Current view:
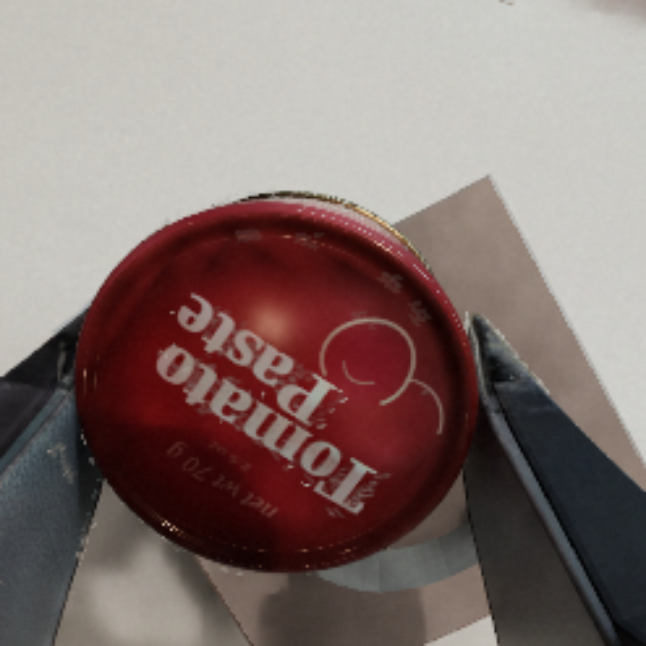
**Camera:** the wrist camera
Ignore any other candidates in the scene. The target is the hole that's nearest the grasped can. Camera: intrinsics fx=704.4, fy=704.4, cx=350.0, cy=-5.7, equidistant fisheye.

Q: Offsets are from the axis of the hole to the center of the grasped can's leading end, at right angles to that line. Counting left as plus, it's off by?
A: 18.0 mm
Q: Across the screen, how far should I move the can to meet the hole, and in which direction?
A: 18.0 mm to the right
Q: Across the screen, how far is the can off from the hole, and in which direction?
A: 18.0 mm to the left
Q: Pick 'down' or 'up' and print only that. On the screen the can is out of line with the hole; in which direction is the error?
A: up
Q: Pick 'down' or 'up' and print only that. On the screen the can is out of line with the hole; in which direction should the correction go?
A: down
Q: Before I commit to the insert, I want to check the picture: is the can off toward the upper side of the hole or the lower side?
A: It's off toward the upper side in the picture.
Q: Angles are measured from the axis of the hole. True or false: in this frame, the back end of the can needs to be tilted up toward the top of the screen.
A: True
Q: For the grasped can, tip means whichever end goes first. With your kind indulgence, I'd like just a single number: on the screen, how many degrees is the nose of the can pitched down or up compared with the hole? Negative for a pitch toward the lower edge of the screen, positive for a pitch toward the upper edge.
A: +6°
